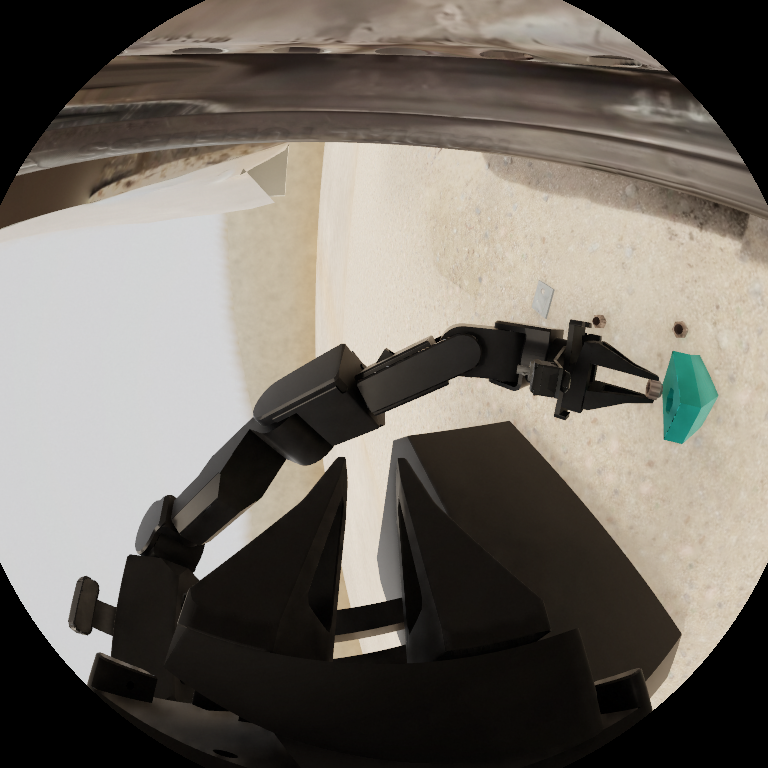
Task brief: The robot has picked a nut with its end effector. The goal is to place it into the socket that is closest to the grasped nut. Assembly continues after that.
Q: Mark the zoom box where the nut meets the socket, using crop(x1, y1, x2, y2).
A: crop(600, 350, 700, 450)
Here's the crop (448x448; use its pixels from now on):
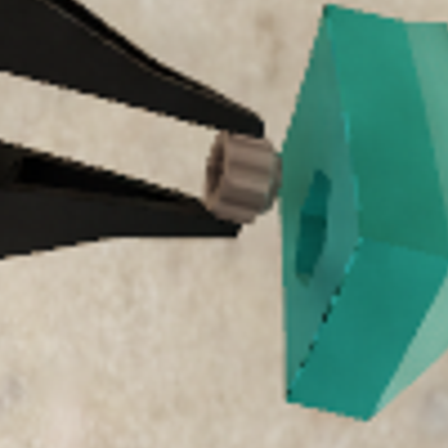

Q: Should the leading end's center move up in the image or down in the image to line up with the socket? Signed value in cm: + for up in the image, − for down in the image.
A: -0.76

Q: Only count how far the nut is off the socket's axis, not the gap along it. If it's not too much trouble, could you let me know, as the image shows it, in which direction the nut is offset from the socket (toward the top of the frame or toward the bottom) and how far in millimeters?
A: Toward the top of the frame, 7.6 mm

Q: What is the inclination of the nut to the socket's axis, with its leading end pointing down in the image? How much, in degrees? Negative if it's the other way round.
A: 1

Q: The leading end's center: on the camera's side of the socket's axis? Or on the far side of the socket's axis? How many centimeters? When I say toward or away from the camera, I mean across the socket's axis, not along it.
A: Hard to tell from this view: probably between 0.90 cm to the camera's side and 0.80 cm to the far side. I'd look again from closer, or from another side.

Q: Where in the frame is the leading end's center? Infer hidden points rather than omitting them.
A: (272, 182)

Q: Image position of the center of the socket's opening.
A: (312, 227)

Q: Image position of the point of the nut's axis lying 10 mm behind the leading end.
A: (236, 173)

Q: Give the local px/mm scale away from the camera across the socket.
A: 1.1

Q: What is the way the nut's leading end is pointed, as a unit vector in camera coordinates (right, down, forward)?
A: [0.80, 0.19, -0.56]

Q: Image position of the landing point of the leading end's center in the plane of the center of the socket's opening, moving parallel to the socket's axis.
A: (312, 191)
